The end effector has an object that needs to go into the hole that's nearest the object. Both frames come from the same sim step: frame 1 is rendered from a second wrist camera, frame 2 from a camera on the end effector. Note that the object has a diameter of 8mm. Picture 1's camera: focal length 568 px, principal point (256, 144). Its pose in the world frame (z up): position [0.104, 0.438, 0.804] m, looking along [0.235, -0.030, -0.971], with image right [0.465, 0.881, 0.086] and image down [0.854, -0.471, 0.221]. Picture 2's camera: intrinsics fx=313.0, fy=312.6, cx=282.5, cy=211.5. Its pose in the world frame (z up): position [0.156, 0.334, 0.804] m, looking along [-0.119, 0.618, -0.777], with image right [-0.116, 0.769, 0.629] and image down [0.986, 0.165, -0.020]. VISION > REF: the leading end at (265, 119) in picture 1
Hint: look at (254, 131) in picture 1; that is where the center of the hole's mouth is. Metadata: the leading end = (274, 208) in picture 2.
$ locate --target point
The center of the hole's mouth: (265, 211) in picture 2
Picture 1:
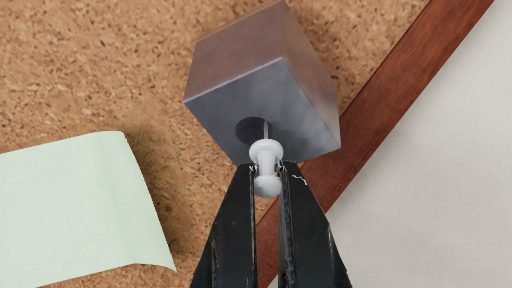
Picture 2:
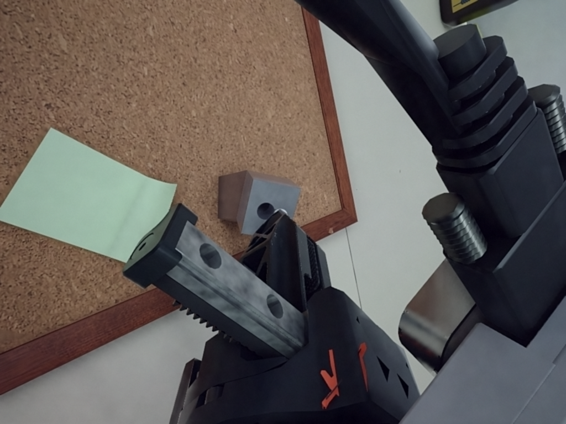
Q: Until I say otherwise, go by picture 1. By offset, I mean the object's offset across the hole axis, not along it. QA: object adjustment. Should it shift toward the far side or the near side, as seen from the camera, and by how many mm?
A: Far side, 4 mm

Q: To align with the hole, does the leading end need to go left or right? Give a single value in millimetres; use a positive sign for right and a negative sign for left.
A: -3

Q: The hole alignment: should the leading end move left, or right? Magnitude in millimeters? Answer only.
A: 3 mm left

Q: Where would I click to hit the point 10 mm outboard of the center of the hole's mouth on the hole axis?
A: (252, 159)

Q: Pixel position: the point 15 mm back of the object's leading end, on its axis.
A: (266, 161)

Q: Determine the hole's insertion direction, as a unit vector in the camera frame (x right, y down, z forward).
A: [0.05, -0.68, 0.73]

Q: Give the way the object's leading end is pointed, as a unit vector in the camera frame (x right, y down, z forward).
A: [0.00, -0.68, 0.73]

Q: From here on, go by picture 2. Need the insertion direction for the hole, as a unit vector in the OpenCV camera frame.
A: [-0.23, -0.30, 0.93]

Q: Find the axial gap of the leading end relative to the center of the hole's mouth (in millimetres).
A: 0

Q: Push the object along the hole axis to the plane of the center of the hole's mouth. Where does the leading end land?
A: (274, 208)

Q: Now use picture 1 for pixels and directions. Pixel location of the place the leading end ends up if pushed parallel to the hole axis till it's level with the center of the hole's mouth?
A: (265, 119)

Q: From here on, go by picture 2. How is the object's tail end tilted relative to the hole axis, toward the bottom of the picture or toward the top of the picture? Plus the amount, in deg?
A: 2° down
